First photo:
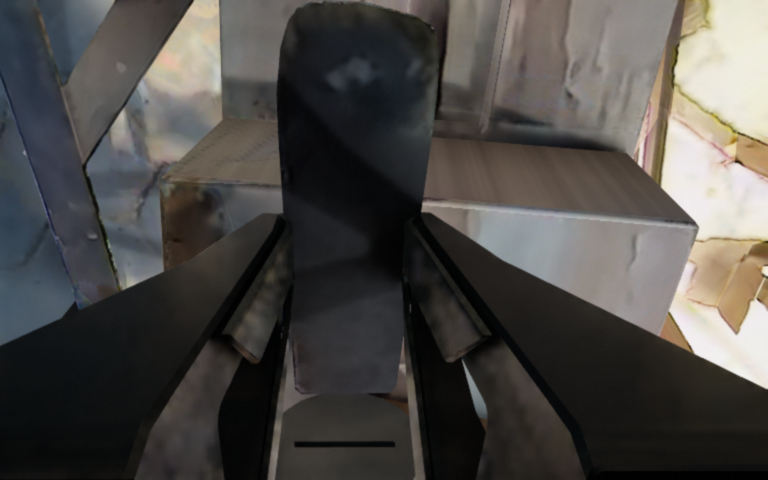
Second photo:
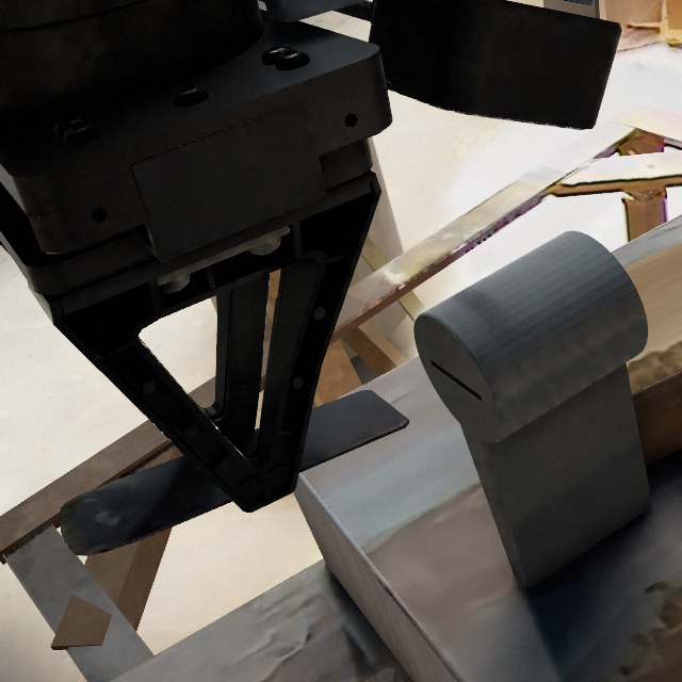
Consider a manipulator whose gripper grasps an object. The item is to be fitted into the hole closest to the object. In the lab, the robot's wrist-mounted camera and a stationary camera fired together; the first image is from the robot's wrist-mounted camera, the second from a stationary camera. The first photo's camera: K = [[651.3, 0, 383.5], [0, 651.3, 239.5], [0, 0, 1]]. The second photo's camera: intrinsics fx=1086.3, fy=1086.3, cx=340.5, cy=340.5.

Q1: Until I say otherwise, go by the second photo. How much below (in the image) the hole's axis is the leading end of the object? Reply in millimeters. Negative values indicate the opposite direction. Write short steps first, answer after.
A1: Leading end at (390, 405), hole at (455, 379)
Gap along the axis ≈ 19.3 mm
Pushed straight in, it lands at (452, 369)
Its miss has a component of 10.5 px up in the image
Scale that way ≈ 3.88 px/mm
Offset = 10.5 / 3.88 = 2.7 mm
Answer: -2.7

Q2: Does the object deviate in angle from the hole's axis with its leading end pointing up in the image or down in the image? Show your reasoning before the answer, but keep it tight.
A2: Leading end at (390, 405)
50 mm back along its center line: (207, 477)
If it were straight, that would be at (218, 507)
The difference has a component of 30.4 px up in the image
At about 4.18 px/mm, that's 30.4 / 4.18 = 7.3 mm
Its rear end leans asin(7.3 / 50) = 8° that way, so its leading end points down in the image
Answer: Down

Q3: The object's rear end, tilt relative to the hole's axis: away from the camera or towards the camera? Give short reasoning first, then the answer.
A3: If it were straight, the object would be seen about 75° from end-on
It's seen about 69° from end-on
Its rear end leans 75 - 69 = 6° towards the camera, so its leading end points away from the camera
Answer: Towards

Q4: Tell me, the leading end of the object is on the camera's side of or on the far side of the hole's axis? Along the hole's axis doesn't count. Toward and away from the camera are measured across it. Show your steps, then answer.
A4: The second photo: leading end at (390, 405), hole at (455, 379)
The first photo: leading end at (345, 392), hole at (344, 444)
Let g be the gap along the axis, d the offset away from the second photo's camera, and s the offset downward in the second photo
s ≈ -2.7 mm
In the second photo it looks 17.4 mm out along the axis: 0.95 g + 0.33 d = 17.4
In the first photo it looks -0.2 mm across the axis (right is positive): 0.78 d - 0.62 s = -0.2
Solving: g = 19.2 mm, d = -2.4 mm
Answer: Camera's side
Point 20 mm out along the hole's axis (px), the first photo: (346, 379)
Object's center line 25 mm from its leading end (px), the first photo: (348, 311)
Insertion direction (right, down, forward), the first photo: [-0.05, 0.88, 0.46]
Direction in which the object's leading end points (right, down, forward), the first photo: [-0.06, 0.79, 0.62]
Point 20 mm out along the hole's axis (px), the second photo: (391, 417)
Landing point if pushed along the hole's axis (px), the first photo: (343, 455)

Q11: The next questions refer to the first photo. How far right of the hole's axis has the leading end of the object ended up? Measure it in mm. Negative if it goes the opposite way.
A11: -0.2
